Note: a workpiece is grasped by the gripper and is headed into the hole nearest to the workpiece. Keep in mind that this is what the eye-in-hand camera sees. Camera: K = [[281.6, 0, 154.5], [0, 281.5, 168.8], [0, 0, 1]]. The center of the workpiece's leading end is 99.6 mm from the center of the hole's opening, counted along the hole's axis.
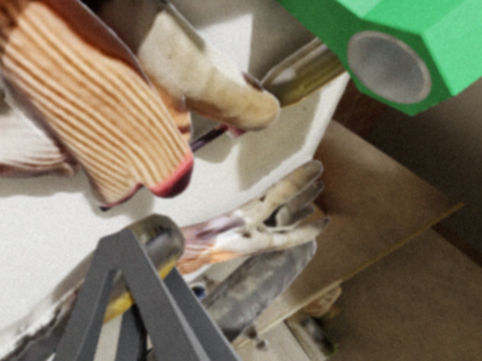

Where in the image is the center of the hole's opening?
x=383, y=69

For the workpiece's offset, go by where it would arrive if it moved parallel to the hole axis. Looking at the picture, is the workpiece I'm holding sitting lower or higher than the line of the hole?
higher

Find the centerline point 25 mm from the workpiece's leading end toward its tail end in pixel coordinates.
x=132, y=260

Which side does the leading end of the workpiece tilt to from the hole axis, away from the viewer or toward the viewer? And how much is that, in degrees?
Away, 10°

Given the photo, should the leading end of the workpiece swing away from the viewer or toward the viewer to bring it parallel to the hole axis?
Toward

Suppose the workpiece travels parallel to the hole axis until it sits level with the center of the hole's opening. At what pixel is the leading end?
x=382, y=63

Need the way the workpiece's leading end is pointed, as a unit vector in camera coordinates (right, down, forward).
[0.79, -0.61, 0.00]

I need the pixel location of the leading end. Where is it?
x=178, y=225
